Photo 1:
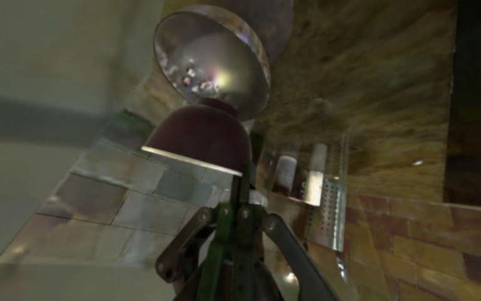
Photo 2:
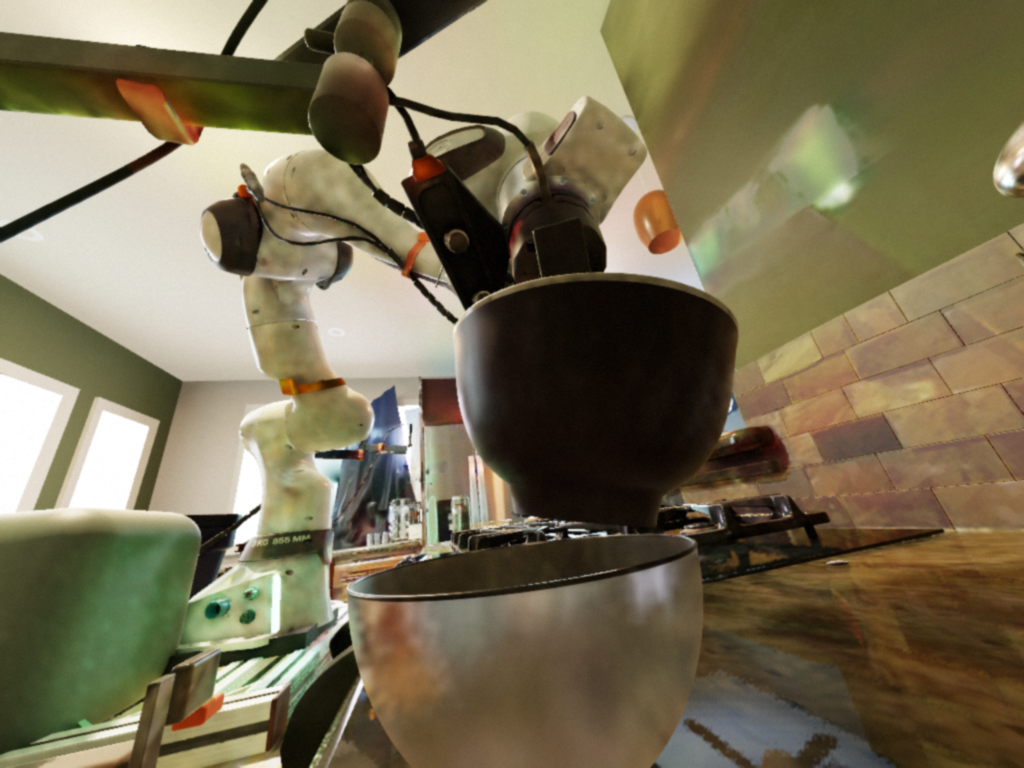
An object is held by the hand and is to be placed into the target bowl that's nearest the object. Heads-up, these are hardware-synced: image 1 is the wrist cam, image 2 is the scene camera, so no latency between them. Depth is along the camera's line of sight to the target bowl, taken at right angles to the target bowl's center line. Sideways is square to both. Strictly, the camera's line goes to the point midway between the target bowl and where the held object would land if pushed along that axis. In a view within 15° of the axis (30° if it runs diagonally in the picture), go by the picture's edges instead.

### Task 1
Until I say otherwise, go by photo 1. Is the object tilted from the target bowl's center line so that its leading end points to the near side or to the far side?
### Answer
near side
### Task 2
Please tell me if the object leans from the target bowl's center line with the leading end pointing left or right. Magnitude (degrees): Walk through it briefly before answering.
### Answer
Leading end at (218, 110)
50 mm back along its center line: (205, 150)
If it were straight, that would be at (200, 146)
The difference has a component of 6.7 px right
At about 0.94 px/mm, that's 6.7 / 0.94 = 7.1 mm
Its back end leans asin(7.1 / 50) = 8° that way, so its leading end points left
Answer: 8° left
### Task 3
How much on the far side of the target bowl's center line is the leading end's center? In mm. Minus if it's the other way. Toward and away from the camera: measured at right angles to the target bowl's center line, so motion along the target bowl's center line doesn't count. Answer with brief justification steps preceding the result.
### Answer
Photo 1: leading end at (218, 110), target bowl at (212, 85)
Photo 2: leading end at (582, 518), target bowl at (522, 556)
Let g be the gap along the axis, d the offset away from photo 1's camera, and s the offset to the right in photo 1
s ≈ 17.2 mm
In photo 1 it looks 19.2 mm out along the axis: 0.79 g + 0.61 d - 0.04 s = 19.2
In photo 2 it looks 10.0 mm out along the axis: 1.0 g - 0.09 d + 0.05 s = 10.0
Solving: g = 10.8 mm, d = 18.6 mm
Answer: 18.6
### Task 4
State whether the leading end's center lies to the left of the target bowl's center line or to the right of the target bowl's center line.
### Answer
right
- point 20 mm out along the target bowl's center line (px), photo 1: (204, 100)
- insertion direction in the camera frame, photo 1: [0.32, -0.88, 0.35]
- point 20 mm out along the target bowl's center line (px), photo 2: (516, 501)
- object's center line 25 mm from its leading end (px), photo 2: (582, 450)
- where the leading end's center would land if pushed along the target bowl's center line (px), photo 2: (587, 550)
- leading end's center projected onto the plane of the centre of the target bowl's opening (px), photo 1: (221, 103)
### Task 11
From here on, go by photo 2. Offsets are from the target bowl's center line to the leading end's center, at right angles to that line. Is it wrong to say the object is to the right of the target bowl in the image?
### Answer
No
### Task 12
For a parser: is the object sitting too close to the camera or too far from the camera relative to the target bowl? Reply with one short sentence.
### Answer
It is too close to the camera.
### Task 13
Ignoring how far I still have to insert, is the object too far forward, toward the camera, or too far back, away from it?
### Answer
It's too far forward.
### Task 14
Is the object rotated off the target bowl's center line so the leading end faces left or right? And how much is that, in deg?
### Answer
11° left
